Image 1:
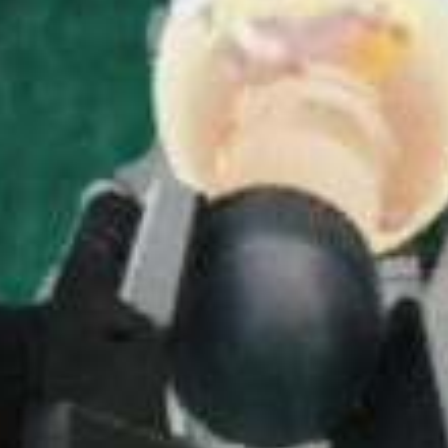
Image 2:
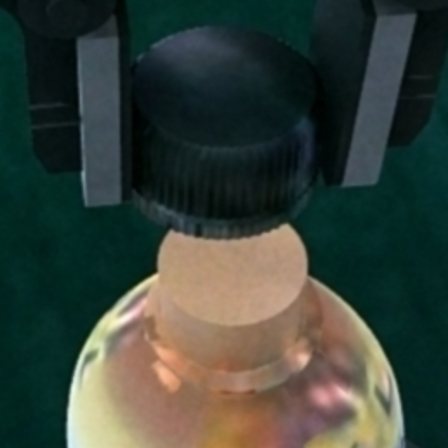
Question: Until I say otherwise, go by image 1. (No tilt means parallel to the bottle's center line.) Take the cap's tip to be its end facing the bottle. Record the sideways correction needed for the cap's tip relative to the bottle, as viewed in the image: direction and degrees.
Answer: Right, 6°
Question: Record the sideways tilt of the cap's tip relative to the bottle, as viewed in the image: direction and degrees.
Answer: Left, 6°
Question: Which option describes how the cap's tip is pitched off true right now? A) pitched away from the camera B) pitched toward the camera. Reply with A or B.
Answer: A
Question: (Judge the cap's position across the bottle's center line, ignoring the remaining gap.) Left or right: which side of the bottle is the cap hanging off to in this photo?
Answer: left
